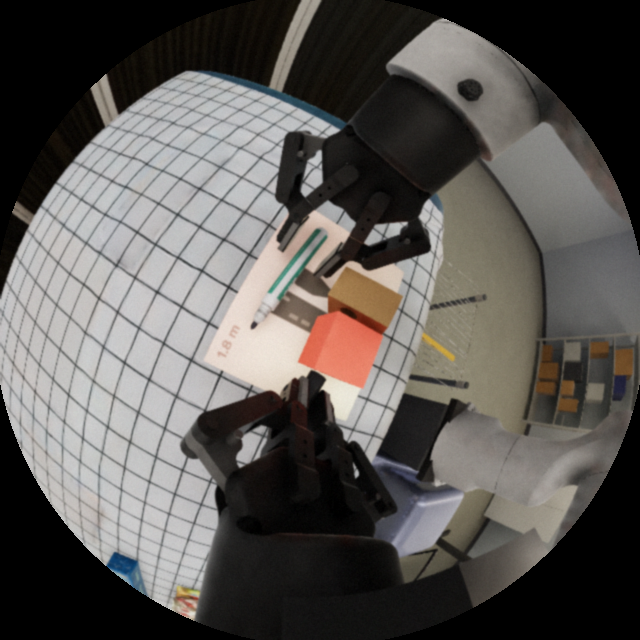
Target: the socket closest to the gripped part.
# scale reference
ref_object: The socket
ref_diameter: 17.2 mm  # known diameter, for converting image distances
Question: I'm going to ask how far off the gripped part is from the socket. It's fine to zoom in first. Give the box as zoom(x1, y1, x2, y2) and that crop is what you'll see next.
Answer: zoom(260, 290, 400, 430)
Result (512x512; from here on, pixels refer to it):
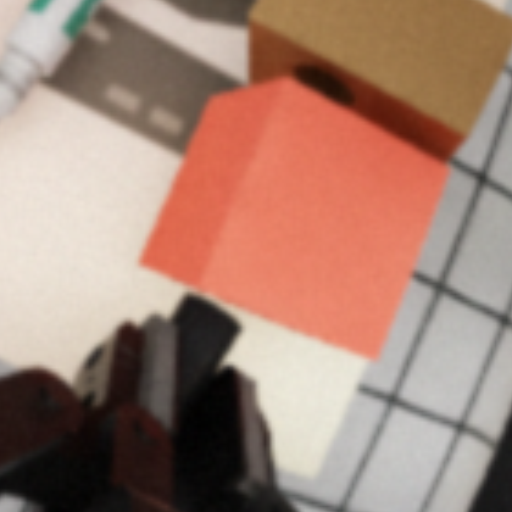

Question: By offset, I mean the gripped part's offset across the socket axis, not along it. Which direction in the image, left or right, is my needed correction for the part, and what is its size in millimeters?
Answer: Left, 5 mm

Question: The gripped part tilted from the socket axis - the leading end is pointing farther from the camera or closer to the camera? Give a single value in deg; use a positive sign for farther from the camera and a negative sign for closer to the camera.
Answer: +9

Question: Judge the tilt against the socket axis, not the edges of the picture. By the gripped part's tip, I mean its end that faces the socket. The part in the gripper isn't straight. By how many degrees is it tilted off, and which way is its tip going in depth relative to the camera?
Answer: 9°, tip away from the camera

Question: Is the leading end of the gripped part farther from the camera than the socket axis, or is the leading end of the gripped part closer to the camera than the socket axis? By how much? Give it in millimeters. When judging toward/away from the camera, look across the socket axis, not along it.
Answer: Can't tell exactly from this view: probably between 4 mm closer and 7 mm farther. A closer look or another angle would help.
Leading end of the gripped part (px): (213, 311)
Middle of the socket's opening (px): (324, 85)
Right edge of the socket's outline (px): (354, 103)
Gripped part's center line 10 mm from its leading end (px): (190, 347)
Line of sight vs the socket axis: 70°
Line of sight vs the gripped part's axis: 78°
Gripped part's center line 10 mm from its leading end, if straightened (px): (191, 348)
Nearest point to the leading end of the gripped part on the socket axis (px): (194, 299)
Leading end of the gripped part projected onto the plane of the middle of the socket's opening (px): (341, 98)
